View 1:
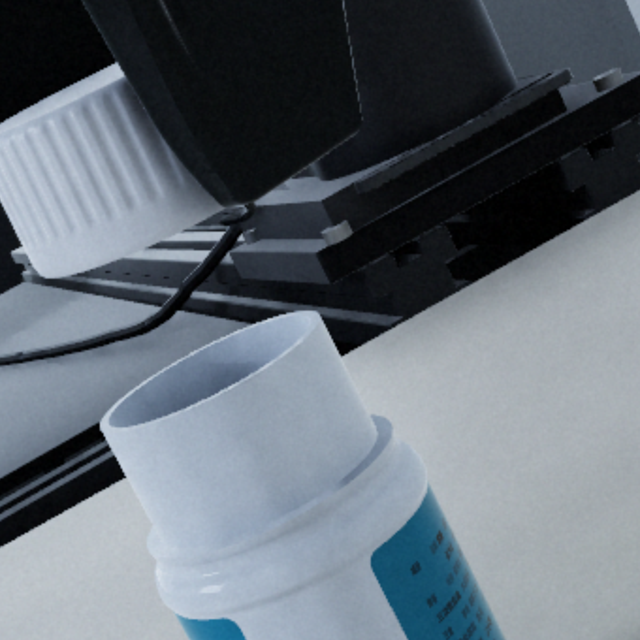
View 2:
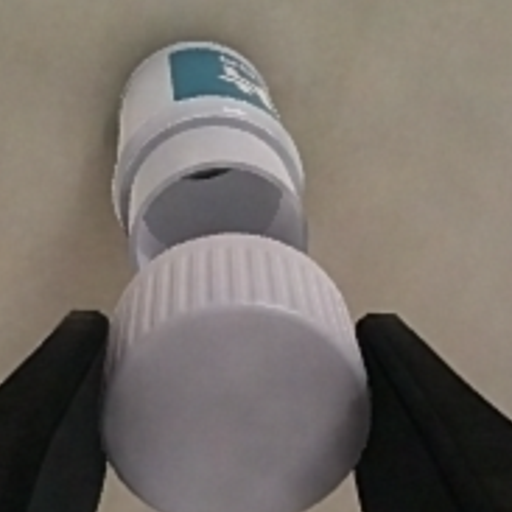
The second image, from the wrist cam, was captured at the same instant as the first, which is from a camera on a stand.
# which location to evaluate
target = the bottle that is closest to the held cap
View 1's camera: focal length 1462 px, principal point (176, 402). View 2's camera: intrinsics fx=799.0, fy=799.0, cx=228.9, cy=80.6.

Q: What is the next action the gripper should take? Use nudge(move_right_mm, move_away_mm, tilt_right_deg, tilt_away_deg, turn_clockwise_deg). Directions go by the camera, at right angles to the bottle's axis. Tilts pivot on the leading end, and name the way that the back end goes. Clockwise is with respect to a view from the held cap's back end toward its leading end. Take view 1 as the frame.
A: nudge(-4.5, -2.6, -1, 3, 0)
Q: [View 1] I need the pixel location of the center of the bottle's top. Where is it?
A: (208, 369)
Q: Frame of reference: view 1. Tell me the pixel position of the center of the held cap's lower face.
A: (167, 211)
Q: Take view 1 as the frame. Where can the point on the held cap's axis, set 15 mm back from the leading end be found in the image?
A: (114, 100)
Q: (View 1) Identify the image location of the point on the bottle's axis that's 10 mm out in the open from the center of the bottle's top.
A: (172, 299)
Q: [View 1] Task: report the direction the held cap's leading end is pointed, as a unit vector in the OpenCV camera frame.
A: [0.43, 0.86, 0.27]
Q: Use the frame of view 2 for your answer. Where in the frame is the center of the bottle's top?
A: (220, 244)
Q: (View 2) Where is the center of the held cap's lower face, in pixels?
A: (230, 340)
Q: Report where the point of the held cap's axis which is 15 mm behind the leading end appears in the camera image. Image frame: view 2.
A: (235, 408)
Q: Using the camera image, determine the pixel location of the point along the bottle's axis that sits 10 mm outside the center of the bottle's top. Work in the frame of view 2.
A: (225, 275)
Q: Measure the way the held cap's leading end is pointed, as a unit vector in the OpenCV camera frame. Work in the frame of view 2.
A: [-0.04, -0.28, 0.96]
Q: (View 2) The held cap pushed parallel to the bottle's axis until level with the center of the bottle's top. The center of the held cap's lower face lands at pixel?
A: (218, 271)
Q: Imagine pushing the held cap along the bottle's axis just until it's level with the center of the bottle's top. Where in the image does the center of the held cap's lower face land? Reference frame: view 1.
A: (238, 349)
